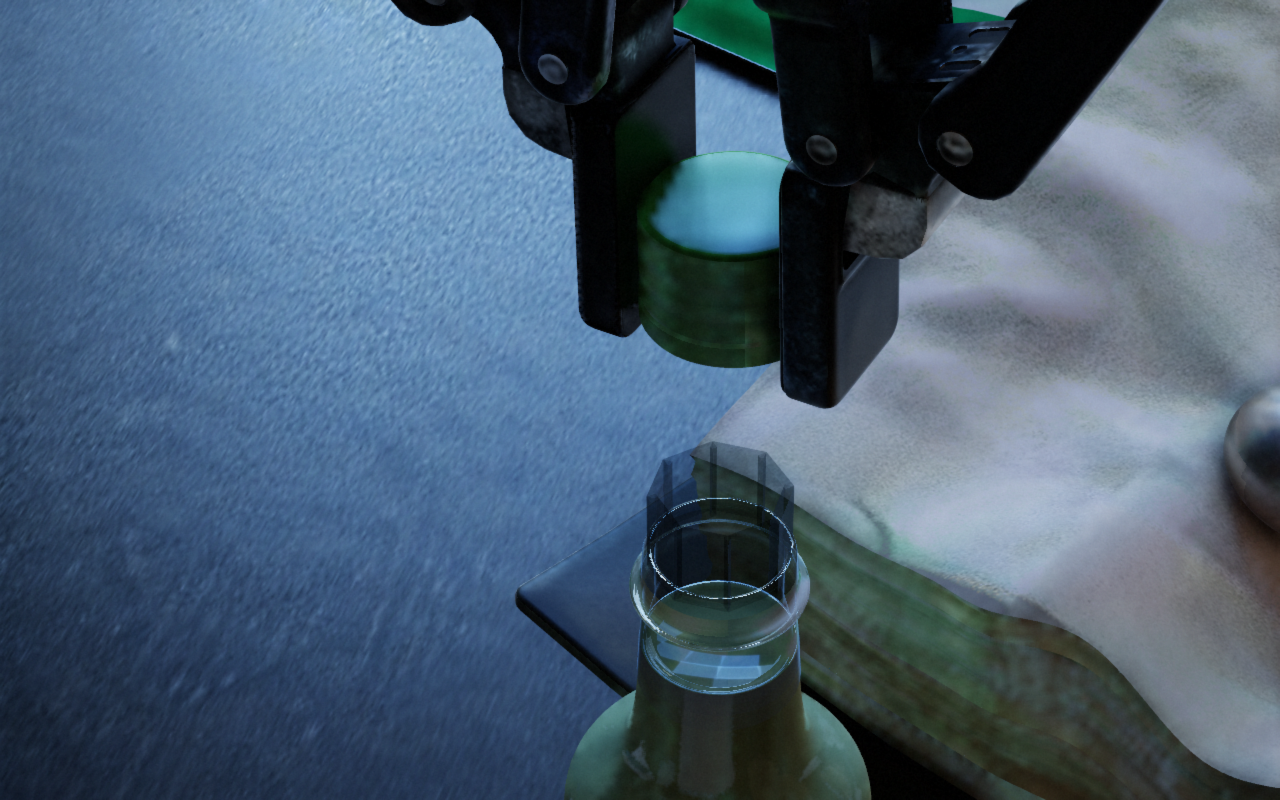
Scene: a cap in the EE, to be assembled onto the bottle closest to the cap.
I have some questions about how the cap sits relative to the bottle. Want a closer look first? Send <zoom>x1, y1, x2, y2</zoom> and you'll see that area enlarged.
<zoom>380, 190, 900, 710</zoom>
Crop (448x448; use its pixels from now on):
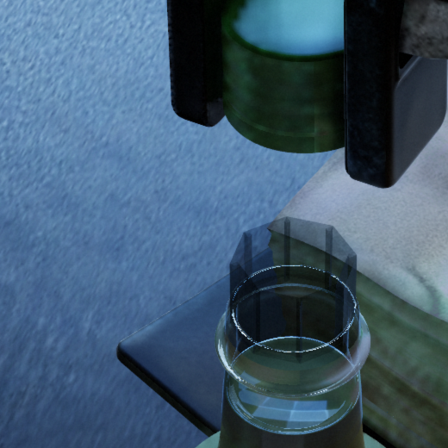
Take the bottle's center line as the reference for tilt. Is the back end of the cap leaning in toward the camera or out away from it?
away
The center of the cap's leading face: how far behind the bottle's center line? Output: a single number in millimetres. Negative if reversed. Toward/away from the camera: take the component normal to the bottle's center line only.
4
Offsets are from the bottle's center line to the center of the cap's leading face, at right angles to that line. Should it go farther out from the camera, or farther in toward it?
Farther in toward the camera, 4 mm.
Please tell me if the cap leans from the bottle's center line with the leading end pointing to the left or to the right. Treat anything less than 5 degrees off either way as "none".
none
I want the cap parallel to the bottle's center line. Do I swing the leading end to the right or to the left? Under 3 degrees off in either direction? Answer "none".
none
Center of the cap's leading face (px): [305, 104]
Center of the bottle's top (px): [293, 259]
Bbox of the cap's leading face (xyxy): [223, 55, 387, 154]
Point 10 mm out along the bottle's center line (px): [294, 214]
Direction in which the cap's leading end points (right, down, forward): [0.03, 0.78, 0.62]
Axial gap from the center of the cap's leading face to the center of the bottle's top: 30 mm
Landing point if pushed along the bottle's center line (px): [303, 242]
